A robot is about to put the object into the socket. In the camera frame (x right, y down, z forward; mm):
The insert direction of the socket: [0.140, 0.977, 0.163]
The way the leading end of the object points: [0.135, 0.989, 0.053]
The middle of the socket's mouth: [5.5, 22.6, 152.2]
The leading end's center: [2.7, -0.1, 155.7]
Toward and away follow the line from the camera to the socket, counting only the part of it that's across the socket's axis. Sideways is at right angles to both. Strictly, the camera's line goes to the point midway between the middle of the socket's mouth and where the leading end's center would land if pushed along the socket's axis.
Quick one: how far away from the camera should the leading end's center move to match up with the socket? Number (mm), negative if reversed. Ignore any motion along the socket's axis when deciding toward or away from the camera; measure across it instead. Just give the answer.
-7.2
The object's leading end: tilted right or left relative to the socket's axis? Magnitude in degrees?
0°
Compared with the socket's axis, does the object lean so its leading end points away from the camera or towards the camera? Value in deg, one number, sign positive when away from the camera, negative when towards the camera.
-6
